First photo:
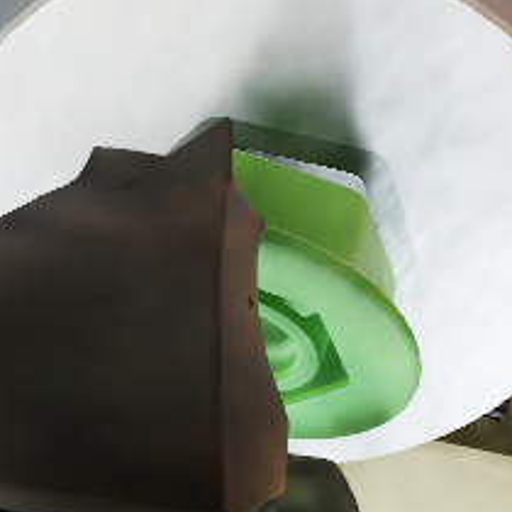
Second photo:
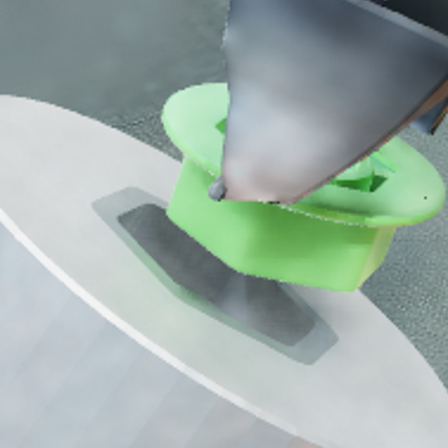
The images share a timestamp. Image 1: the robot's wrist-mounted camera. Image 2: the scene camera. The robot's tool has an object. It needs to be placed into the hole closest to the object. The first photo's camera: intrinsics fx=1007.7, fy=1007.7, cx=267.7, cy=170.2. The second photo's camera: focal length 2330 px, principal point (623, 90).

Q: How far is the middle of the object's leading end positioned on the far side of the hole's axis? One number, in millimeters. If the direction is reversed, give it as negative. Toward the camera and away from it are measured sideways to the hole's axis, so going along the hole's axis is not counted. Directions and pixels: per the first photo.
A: -6.4
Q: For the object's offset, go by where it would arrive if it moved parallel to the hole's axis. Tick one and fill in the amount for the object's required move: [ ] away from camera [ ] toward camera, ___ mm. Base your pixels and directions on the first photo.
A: Away from camera, 6.4 mm
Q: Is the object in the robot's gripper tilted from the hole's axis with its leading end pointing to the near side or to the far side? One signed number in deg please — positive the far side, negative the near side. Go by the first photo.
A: -15
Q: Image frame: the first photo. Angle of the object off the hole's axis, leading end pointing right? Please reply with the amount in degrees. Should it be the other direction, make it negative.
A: 9
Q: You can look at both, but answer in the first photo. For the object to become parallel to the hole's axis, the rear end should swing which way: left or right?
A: right
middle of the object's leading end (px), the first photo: (266, 239)
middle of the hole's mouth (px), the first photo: (264, 252)
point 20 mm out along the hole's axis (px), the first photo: (246, 390)
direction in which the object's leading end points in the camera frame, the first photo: [0.26, -0.73, 0.63]
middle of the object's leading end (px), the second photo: (276, 239)
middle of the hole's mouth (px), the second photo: (218, 273)
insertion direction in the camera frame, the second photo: [-0.59, 0.80, 0.11]
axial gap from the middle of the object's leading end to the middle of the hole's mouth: 5.9 mm
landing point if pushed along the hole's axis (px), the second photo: (248, 277)
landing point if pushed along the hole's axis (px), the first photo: (271, 204)
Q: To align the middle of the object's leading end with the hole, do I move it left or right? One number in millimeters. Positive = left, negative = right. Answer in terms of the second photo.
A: 3.2
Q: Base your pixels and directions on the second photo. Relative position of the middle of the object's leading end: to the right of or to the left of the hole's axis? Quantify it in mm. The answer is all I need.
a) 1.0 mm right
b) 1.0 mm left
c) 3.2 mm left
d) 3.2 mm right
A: d
